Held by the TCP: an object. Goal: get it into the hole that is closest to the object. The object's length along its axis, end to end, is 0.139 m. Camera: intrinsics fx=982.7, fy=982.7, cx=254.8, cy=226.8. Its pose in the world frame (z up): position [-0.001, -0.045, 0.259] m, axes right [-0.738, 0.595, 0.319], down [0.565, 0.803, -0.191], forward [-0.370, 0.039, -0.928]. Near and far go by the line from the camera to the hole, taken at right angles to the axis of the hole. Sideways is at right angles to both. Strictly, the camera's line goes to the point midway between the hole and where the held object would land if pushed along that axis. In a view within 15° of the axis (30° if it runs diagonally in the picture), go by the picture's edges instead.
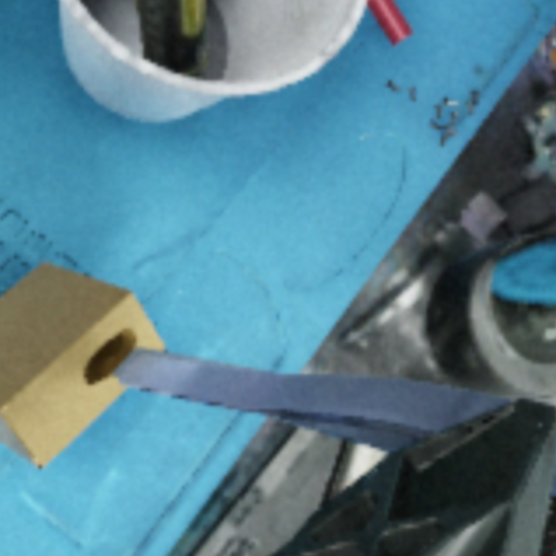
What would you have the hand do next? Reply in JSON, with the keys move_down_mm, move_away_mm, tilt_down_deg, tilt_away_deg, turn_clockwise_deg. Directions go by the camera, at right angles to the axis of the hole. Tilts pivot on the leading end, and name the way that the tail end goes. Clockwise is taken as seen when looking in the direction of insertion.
{"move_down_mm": 0.2, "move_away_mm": 2.8, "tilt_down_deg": 6, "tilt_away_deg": 1, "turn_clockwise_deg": 0}

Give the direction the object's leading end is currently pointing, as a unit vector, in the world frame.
[0.20, -0.39, -0.90]

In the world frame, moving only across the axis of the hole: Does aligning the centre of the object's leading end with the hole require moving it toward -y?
no

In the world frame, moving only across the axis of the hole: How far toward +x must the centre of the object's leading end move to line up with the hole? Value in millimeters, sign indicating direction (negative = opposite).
-1

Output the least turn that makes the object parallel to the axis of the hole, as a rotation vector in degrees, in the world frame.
[-4, 4, -3]

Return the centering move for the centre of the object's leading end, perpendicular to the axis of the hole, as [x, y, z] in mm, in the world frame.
[-1.2, 2.2, -1.3]

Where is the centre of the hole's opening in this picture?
(110, 357)

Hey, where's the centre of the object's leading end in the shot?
(125, 362)

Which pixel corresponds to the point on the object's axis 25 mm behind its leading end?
(207, 380)

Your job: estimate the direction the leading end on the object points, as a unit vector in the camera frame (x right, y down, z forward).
[-0.67, -0.02, 0.74]

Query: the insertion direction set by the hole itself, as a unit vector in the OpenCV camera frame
[-0.64, -0.13, 0.76]

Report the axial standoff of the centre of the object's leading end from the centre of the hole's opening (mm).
9 mm

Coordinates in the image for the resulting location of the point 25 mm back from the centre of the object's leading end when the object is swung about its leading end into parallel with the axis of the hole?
(203, 396)

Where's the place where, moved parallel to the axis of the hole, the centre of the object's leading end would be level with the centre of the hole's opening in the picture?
(100, 351)

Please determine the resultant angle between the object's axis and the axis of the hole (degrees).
6°
